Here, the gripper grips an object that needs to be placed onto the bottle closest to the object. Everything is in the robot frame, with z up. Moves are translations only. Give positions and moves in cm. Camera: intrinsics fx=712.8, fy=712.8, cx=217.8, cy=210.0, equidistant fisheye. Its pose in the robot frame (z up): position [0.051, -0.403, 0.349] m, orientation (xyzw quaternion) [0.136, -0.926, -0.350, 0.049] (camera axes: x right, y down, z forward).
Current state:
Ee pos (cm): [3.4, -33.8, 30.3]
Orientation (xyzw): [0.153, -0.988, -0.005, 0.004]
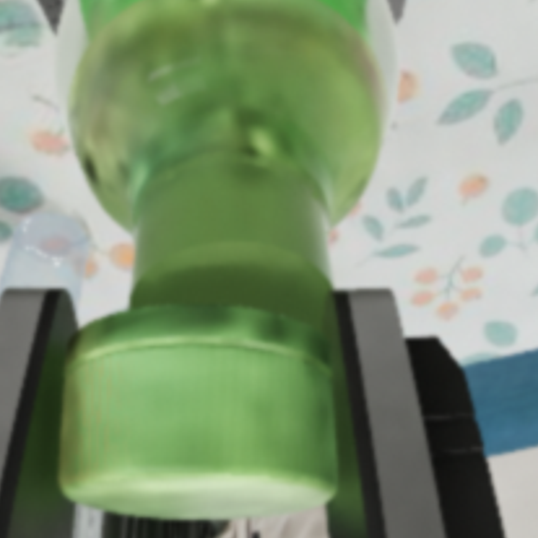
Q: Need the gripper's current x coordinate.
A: 3.4 cm
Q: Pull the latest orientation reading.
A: [0.153, -0.988, -0.005, 0.004]
